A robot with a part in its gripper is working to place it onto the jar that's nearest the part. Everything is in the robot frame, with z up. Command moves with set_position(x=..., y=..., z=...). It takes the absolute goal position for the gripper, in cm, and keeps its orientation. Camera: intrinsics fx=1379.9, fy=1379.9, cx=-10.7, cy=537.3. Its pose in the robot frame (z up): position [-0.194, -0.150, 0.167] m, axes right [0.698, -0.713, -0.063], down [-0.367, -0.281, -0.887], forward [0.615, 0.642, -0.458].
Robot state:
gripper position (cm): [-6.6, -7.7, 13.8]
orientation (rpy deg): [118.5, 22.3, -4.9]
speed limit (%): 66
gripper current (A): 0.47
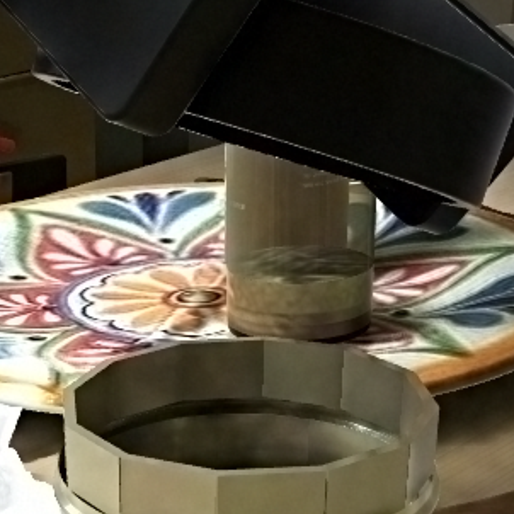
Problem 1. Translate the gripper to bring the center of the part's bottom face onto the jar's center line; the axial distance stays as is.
set_position(x=-6.6, y=-7.7, z=13.8)
